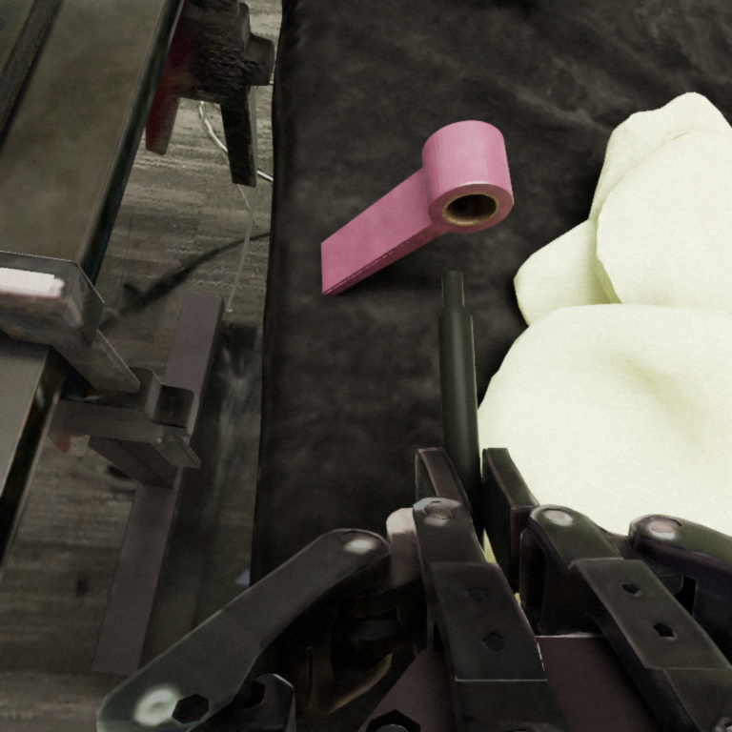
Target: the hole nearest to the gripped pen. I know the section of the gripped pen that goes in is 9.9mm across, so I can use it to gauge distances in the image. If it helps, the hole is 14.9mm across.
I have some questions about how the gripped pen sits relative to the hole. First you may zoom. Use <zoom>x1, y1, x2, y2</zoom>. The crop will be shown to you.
<zoom>340, 140, 580, 380</zoom>
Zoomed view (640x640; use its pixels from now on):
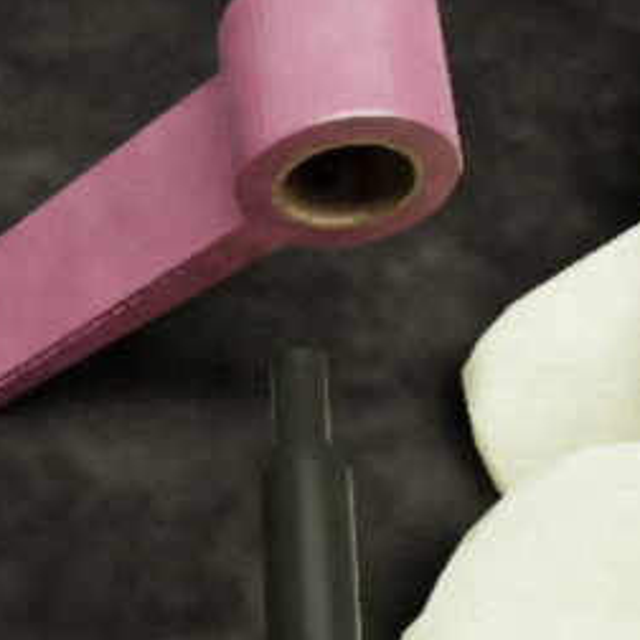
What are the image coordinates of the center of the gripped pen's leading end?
(297, 356)
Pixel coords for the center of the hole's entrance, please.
(347, 185)
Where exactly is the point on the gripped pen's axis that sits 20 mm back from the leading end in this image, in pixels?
(306, 535)
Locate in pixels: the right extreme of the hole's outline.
(416, 174)
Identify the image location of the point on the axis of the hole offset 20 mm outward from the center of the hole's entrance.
(368, 344)
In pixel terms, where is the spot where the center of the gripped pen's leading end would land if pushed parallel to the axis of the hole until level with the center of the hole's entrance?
(281, 218)
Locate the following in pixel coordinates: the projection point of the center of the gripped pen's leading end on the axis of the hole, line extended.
(366, 326)
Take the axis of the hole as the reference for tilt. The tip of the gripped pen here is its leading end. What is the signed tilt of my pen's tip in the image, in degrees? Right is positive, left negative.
4°
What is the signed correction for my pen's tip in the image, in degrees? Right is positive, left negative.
-4°
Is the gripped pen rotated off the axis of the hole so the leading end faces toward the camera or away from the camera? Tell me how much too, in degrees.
11 deg toward
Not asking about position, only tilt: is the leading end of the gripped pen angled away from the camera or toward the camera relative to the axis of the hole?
Toward
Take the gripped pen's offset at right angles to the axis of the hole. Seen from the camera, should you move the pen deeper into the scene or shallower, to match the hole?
Shallower
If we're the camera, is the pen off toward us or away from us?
away from us
